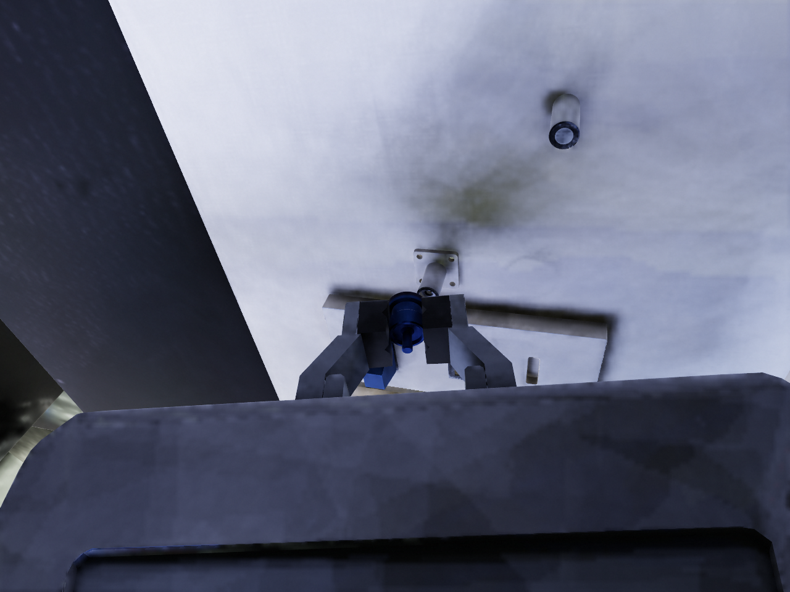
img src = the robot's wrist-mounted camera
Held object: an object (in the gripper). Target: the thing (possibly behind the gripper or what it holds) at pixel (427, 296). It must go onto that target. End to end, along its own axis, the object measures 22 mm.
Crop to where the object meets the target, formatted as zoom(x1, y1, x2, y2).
zoom(340, 260, 450, 370)
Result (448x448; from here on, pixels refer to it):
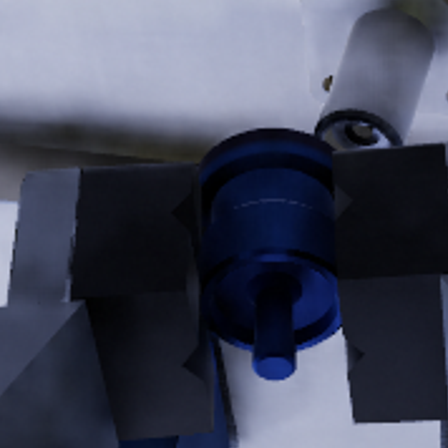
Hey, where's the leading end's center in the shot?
[273, 183]
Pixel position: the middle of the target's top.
[356, 148]
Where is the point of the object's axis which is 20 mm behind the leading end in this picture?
[274, 352]
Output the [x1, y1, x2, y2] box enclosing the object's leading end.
[193, 123, 353, 239]
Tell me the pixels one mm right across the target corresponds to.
11.0
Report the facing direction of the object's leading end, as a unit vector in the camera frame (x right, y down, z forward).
[0.01, -0.68, 0.73]
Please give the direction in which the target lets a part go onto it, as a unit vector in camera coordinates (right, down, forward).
[0.26, -0.66, 0.70]
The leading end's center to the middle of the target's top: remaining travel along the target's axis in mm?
6 mm
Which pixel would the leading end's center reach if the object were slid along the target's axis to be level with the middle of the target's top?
[290, 135]
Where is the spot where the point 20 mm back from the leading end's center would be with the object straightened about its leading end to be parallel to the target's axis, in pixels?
[212, 347]
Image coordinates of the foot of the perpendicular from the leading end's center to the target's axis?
[340, 196]
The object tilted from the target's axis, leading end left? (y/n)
yes
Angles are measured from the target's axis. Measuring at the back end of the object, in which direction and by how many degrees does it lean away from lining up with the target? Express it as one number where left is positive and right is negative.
-14°
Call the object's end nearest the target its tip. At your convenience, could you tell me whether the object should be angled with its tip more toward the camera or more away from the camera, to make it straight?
Toward
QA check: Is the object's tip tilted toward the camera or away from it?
The tip is tilted 4° away from the camera.
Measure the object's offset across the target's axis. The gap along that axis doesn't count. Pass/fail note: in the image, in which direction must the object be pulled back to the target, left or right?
Right
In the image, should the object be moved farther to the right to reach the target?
Yes
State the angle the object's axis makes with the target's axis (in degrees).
15 degrees
